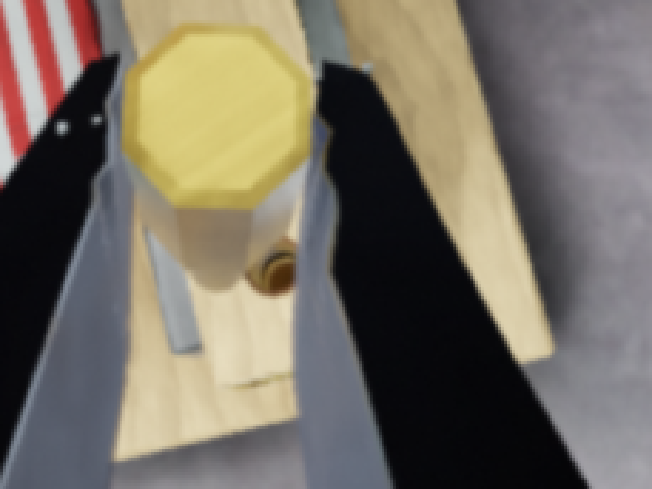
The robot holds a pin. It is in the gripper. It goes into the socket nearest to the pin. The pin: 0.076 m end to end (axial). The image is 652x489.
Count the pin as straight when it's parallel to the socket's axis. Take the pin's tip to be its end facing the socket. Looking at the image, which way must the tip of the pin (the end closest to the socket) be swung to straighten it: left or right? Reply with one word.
right

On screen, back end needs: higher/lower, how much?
Lower, 3°

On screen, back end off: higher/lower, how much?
Higher, 3°

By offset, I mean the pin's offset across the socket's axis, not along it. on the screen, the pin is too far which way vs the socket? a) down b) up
a

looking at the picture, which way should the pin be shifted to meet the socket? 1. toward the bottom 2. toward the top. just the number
2

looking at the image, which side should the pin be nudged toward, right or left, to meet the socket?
right

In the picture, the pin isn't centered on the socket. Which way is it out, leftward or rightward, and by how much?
Leftward, 3 mm

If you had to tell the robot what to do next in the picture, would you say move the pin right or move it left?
I'd say move it right.
